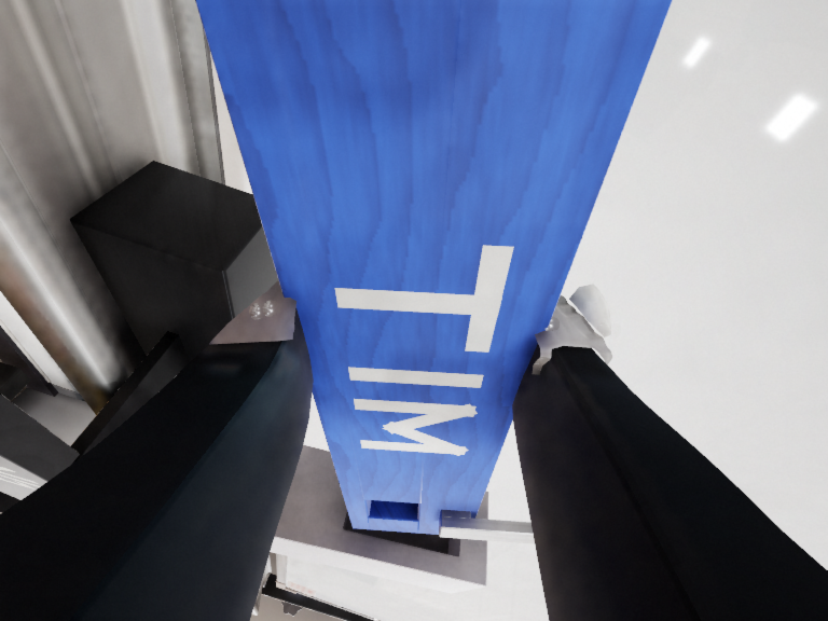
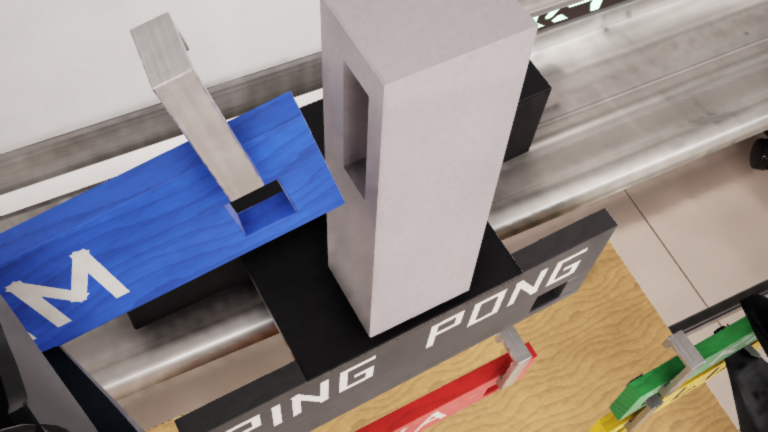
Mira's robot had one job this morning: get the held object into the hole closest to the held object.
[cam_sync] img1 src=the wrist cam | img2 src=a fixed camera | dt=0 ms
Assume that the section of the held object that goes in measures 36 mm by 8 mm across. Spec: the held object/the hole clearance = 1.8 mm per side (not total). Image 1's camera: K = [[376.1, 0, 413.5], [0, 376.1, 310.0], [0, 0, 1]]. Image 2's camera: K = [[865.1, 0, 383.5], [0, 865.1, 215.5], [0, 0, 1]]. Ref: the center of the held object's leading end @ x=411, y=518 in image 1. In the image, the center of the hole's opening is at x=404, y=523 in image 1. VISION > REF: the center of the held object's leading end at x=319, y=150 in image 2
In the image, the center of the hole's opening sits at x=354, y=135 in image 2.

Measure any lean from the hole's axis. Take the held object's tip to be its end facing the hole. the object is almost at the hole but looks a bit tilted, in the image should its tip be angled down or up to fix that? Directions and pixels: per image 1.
its tip should be angled up.

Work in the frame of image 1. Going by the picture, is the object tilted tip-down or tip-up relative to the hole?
tip-down

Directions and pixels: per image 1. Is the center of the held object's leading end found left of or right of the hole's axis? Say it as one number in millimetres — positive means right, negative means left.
0

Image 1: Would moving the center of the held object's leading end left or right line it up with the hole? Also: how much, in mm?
0 mm

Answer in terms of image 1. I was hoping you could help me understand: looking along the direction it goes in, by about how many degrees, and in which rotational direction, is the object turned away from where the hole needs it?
5.0° counterclockwise

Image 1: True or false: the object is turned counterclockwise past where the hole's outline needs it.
True

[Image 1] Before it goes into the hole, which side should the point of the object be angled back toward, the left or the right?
It should be angled back toward the left.

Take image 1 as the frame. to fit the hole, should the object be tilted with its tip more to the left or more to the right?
left
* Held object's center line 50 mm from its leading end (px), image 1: x=413, y=443
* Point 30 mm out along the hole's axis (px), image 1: x=429, y=502
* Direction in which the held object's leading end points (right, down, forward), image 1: [-0.02, 0.72, 0.69]
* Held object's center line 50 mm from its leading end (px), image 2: x=121, y=248
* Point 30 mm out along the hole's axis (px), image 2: x=234, y=183
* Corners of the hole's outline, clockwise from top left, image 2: x=343, y=59, x=368, y=96, x=364, y=200, x=343, y=167
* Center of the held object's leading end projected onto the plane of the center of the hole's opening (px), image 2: x=355, y=136
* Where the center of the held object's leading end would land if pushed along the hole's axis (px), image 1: x=404, y=524
